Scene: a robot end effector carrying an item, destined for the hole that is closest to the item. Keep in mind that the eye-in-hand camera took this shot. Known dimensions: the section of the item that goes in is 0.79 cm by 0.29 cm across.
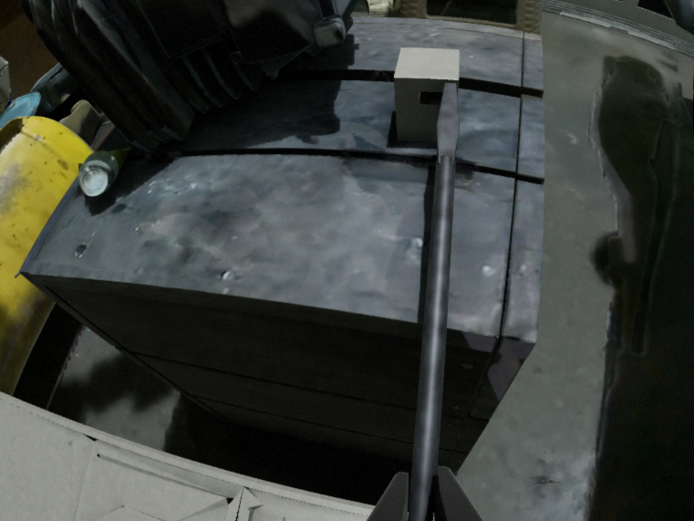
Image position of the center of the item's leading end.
[450, 83]

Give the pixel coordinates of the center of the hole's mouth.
[432, 98]

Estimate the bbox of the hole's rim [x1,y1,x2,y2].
[418, 91, 446, 105]

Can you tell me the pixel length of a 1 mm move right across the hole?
2.2

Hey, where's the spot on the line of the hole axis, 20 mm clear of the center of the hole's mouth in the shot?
[430, 122]

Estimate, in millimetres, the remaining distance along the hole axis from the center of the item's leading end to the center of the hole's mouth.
4 mm

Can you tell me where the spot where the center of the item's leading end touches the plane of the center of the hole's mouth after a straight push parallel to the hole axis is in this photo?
[450, 79]

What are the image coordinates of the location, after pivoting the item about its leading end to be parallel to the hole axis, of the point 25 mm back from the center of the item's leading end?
[449, 114]

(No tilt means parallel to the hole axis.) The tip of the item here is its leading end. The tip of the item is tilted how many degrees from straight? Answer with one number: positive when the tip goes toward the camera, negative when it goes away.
+7°

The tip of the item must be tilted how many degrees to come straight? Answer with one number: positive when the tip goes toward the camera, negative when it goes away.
-7°

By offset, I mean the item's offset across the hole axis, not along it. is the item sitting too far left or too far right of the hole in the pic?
too far right

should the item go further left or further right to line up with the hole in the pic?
further left

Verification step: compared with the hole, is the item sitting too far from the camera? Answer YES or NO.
NO

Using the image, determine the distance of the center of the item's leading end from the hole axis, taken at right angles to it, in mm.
14 mm
